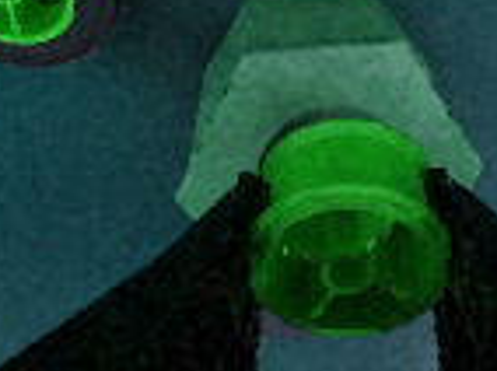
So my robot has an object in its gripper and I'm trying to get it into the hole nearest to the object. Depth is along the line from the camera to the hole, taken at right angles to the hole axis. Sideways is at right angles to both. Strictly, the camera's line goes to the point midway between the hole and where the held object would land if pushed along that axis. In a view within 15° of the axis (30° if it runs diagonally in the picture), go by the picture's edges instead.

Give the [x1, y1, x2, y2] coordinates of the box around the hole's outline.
[256, 106, 409, 252]

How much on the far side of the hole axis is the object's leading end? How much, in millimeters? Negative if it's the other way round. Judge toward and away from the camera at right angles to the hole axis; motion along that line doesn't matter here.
-4.7

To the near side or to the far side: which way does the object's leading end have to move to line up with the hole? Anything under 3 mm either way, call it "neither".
far side

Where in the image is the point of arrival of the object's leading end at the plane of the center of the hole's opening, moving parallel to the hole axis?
x=334, y=160

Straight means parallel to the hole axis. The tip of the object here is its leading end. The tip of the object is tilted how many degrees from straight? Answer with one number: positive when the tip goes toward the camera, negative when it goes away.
+15°

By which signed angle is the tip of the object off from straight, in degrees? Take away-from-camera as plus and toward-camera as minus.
-15°

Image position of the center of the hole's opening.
x=334, y=181

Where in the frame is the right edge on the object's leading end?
x=433, y=168

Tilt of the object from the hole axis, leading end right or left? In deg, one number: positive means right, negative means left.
+13

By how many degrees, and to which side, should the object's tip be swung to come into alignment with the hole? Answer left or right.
13 degrees, left

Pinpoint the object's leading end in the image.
x=346, y=189

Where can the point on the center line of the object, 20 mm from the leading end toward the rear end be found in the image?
x=348, y=267

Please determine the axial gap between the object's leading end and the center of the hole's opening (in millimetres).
19.9 mm

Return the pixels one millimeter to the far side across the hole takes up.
4.1

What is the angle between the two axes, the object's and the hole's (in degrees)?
20°
